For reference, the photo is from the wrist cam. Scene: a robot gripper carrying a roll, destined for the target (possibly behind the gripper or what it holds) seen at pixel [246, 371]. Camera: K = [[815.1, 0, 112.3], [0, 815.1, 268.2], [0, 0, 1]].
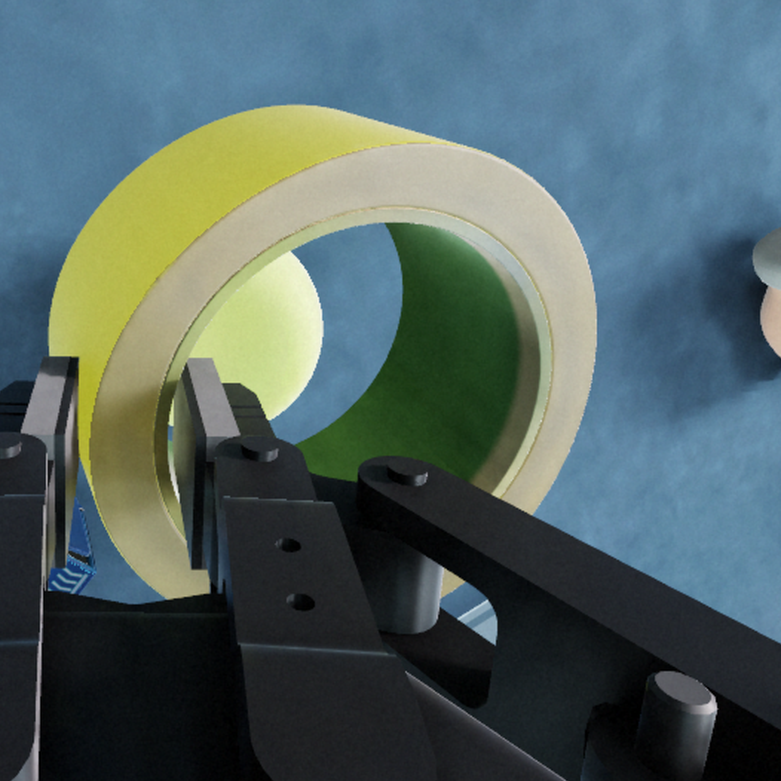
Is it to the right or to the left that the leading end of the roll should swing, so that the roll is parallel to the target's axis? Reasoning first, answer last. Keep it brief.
Leading end at (261, 318)
30 mm back along its center line: (316, 371)
If it were straight, that would be at (309, 370)
The difference has a component of 6.7 px to the right
At about 4.54 px/mm, that's 6.7 / 4.54 = 1.5 mm
Its rear end leans asin(1.5 / 30) = 3° that way, so its leading end points to the left
=> right
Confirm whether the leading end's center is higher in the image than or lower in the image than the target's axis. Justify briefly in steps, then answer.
Leading end at (261, 318), target at (246, 371)
Gap along the axis ≈ 14.4 mm
Pushed straight on, it lands at (242, 297)
Its miss has a component of 74.5 px toward the top of the picture
Scale that way ≈ 3.5 px/mm
Offset = 74.5 / 3.5 = 21.3 mm
=> higher
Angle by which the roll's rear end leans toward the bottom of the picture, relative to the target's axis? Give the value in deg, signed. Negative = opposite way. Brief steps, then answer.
Leading end at (261, 318)
30 mm back along its center line: (316, 371)
If it were straight, that would be at (309, 370)
The difference has a component of 0.8 px toward the bottom of the picture
At about 4.36 px/mm, that's 0.8 / 4.36 = 0.2 mm
Its rear end leans asin(0.2 / 30) = 0° that way
=> 0
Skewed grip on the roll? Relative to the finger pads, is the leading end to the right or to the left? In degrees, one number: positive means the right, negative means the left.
-13
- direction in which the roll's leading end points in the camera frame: [-0.22, -0.31, 0.92]
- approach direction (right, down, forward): [-0.17, -0.31, 0.94]
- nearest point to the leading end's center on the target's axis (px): (264, 396)
